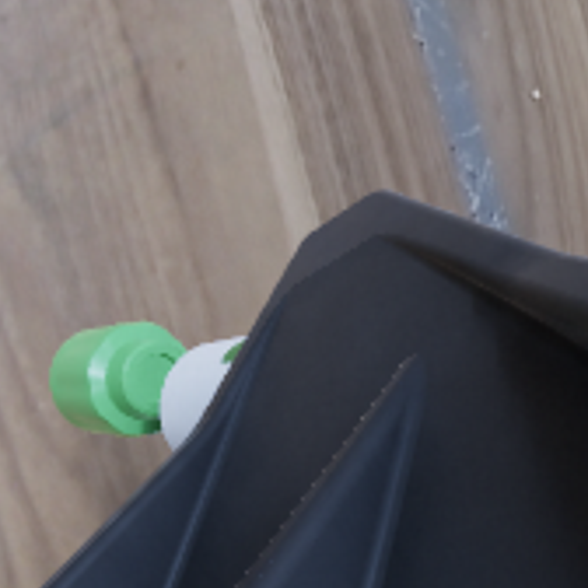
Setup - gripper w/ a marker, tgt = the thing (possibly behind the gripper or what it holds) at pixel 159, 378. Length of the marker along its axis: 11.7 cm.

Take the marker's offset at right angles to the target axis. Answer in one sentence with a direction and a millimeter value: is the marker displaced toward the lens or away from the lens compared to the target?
It is displaced 3.9 mm away from the lens.
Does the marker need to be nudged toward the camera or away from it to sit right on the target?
Toward it
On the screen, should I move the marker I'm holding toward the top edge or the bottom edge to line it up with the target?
top
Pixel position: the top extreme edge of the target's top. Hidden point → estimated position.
(159, 339)
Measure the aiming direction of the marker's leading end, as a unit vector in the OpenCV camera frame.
[-0.51, 0.07, 0.85]
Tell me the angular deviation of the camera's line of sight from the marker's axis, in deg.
26.6°
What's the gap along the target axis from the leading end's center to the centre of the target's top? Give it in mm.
11.3 mm
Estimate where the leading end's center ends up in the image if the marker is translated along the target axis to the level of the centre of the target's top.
(184, 408)
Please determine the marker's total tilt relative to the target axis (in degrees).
1.9°
